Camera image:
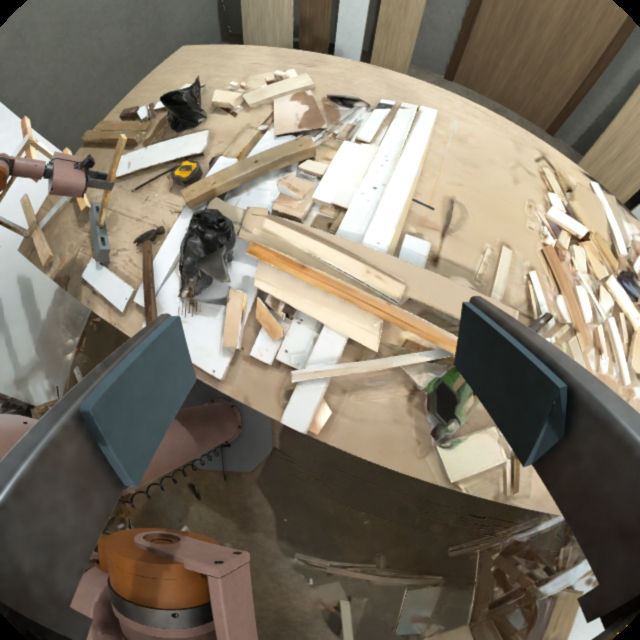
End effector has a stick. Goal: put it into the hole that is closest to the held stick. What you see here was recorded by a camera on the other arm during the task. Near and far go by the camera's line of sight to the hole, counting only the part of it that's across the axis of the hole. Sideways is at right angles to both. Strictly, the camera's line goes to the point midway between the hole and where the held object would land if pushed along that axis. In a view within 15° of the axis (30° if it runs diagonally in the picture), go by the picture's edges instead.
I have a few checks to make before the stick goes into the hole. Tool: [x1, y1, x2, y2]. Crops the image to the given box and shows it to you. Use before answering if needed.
[50, 170, 150, 270]
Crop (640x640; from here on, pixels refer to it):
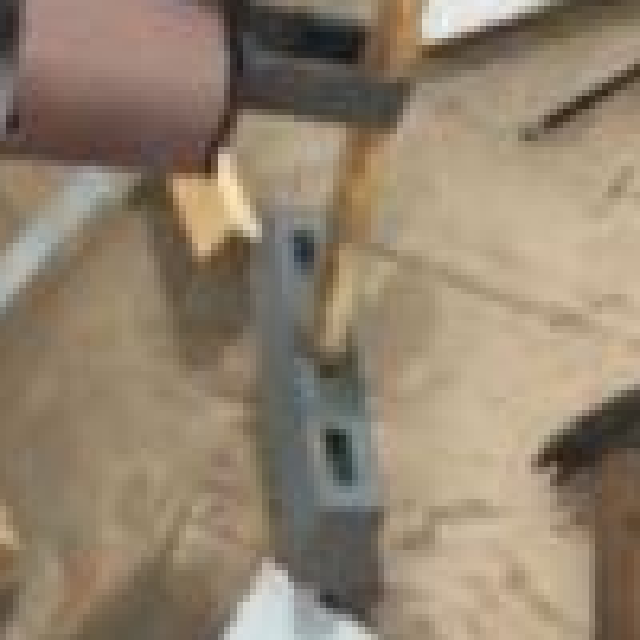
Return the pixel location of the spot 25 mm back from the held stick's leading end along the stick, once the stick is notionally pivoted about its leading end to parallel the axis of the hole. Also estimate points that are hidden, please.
(337, 300)
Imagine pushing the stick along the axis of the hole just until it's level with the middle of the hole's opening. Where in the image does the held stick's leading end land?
(317, 351)
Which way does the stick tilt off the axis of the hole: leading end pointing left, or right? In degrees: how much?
8° right
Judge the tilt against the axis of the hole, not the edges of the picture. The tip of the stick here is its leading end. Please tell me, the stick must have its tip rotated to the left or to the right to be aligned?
To the left.
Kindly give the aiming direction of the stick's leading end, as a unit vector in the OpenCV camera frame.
[-0.59, 0.58, 0.57]
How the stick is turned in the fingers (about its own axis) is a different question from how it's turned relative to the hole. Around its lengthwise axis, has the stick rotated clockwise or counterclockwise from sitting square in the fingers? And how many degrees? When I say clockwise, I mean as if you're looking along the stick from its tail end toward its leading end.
Unclear from this view: somewhere between 14° clockwise and 17° counterclockwise. A closer look or another angle would help.
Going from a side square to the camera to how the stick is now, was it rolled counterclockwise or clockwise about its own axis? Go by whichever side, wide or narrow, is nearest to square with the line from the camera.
Counterclockwise
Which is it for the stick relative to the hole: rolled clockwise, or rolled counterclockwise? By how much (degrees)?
Can't tell exactly from this view: somewhere between 2° clockwise and 28° counterclockwise. I'd look again from closer, or from another side.
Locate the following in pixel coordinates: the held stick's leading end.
(321, 342)
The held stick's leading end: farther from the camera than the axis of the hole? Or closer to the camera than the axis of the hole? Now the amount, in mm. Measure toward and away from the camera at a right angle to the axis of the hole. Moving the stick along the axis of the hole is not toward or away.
Unclear from this view: somewhere between 11.0 mm closer and 6.0 mm farther. A closer look or another angle would help.
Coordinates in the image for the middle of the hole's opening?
(321, 350)
